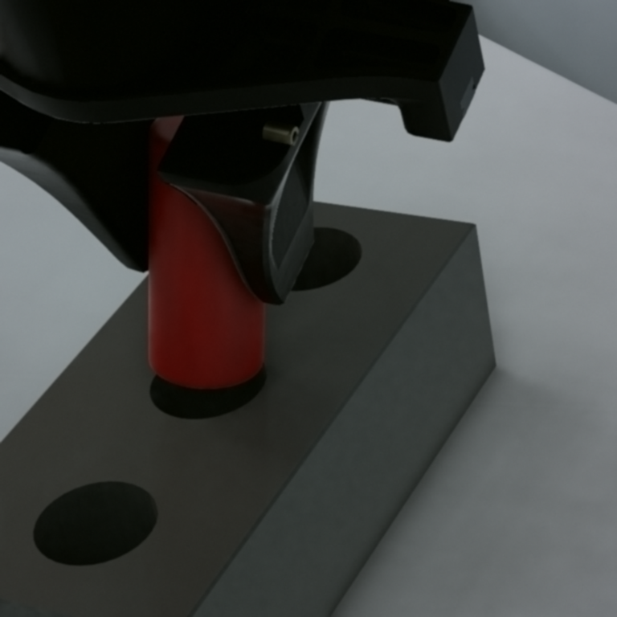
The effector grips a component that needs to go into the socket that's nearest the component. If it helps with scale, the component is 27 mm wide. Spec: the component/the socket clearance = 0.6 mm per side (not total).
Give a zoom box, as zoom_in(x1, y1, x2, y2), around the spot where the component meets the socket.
zoom_in(70, 160, 380, 470)
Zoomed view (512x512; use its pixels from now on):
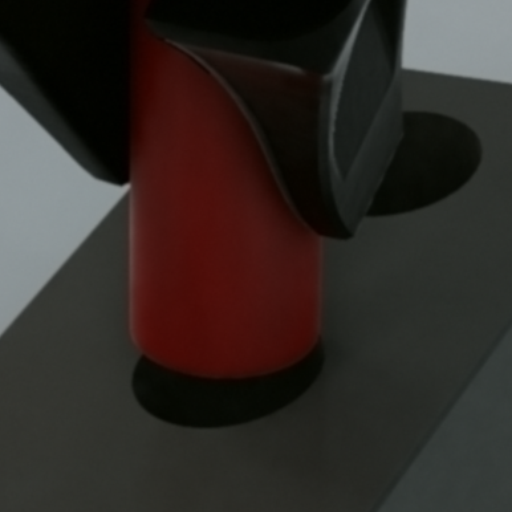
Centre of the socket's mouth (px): (228, 366)
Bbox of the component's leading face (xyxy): [130, 292, 319, 381]
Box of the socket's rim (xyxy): [131, 307, 325, 428]
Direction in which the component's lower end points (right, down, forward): [-0.03, 0.89, 0.45]
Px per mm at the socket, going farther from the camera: 4.1
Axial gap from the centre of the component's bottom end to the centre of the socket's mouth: 5.5 mm
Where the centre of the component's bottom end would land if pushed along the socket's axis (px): (231, 366)

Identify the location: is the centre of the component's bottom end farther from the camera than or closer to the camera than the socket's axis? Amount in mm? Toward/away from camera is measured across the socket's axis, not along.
Closer, 0.2 mm

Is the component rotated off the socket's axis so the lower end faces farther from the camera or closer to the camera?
Closer

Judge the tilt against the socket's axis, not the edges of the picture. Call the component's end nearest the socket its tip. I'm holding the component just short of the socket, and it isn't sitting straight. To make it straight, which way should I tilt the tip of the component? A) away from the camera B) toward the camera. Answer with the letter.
A

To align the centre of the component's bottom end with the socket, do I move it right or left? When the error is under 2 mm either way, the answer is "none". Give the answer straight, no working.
none

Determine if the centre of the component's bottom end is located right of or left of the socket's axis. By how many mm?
Right, 0.5 mm

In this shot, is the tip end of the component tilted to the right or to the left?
It's tilted to the left.

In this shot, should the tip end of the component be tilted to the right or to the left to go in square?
It should be tilted to the right.
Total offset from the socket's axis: 0.5 mm
